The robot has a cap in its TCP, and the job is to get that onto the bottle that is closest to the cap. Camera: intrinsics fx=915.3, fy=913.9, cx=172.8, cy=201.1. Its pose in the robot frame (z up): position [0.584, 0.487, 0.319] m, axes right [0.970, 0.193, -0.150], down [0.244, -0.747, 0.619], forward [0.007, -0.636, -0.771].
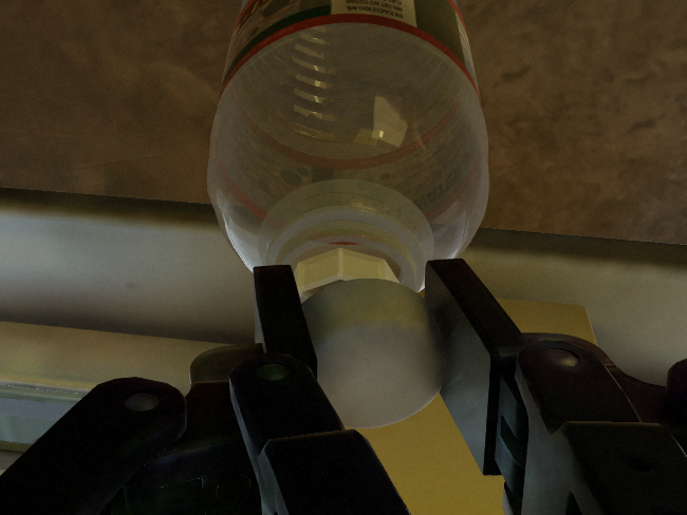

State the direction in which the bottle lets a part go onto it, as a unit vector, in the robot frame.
[0.00, 0.00, -1.00]
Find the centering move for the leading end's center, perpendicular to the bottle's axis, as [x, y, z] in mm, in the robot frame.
[-2.6, -1.4, 0.0]
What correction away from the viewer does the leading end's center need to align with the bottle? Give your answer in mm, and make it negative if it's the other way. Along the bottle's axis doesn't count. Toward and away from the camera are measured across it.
1
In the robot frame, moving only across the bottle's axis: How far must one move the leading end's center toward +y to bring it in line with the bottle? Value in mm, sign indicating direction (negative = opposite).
-1
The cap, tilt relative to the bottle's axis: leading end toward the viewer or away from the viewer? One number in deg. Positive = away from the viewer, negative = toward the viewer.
5
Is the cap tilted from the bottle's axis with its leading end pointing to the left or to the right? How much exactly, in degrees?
Left, 9°
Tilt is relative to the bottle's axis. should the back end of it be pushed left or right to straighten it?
left
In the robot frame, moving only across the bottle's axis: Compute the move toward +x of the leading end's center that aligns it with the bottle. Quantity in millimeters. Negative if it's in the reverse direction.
-3
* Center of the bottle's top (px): [343, 317]
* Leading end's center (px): [359, 337]
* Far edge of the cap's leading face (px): [360, 392]
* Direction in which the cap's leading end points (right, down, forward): [0.00, -0.54, 0.84]
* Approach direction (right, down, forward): [0.15, -0.62, 0.77]
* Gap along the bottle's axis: 5 mm
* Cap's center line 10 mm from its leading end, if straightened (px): [360, 378]
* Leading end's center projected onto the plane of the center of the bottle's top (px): [359, 316]
